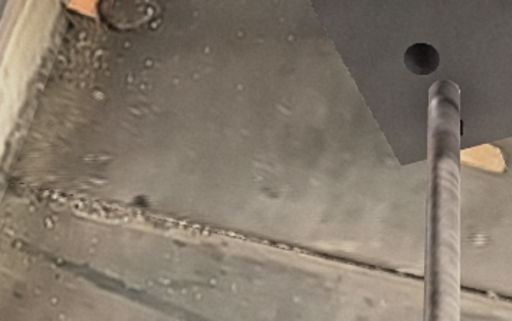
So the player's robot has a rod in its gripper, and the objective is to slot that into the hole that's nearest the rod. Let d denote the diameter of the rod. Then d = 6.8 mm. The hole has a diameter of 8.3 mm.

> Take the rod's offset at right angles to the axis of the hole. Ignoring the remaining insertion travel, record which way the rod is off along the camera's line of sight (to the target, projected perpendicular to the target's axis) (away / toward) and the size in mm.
Toward, 4.8 mm
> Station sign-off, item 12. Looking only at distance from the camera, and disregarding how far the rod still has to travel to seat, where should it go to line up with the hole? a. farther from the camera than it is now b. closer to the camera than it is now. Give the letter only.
a
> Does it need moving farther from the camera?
Yes.
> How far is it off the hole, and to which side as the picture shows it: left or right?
5.2 mm to the right
